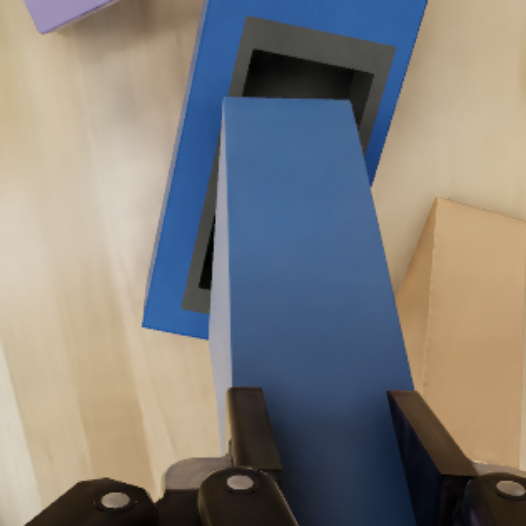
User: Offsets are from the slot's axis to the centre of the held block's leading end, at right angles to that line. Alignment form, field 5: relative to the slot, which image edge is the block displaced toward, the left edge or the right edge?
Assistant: Left edge
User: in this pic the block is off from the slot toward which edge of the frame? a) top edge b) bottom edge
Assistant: b
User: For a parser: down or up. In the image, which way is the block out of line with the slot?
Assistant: down
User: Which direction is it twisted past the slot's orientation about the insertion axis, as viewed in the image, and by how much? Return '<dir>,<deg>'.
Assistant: counterclockwise,9
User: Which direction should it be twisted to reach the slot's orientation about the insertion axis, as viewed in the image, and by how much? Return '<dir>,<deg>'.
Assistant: clockwise,9
